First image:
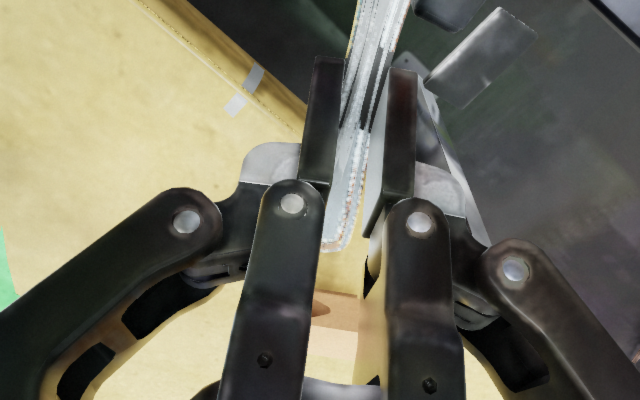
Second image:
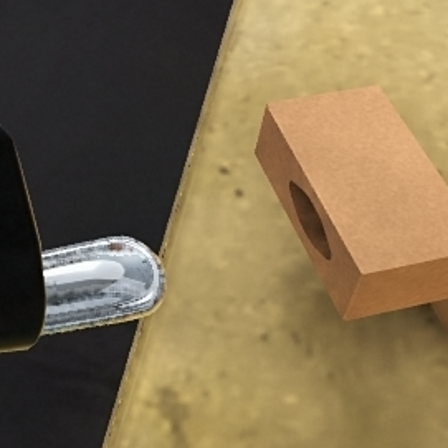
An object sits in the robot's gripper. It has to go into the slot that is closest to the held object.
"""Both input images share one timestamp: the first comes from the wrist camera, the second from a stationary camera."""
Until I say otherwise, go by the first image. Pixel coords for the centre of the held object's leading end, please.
x=317, y=249
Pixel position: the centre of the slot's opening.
x=304, y=306
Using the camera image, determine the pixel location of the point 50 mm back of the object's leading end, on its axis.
x=343, y=155
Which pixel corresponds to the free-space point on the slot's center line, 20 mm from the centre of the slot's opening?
x=311, y=282
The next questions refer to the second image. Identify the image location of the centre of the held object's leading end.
x=164, y=268
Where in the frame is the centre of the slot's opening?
x=309, y=219
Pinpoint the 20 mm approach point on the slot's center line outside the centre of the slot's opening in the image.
x=221, y=236
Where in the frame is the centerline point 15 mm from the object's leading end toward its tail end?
x=94, y=282
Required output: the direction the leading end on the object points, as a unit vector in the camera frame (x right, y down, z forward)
[0.95, -0.17, 0.25]
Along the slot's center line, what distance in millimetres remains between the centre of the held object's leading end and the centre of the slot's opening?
31.8 mm
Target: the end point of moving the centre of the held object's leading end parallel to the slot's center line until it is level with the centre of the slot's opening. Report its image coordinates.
x=303, y=241
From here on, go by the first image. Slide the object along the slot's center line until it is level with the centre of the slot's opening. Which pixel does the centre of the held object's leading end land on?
x=306, y=291
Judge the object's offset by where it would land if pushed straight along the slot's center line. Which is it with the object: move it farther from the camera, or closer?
Move it closer to the camera, 6.8 mm.
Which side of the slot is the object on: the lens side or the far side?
the far side
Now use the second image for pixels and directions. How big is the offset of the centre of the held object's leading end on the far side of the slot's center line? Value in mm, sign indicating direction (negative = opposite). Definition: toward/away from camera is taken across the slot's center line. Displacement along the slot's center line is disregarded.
5.4
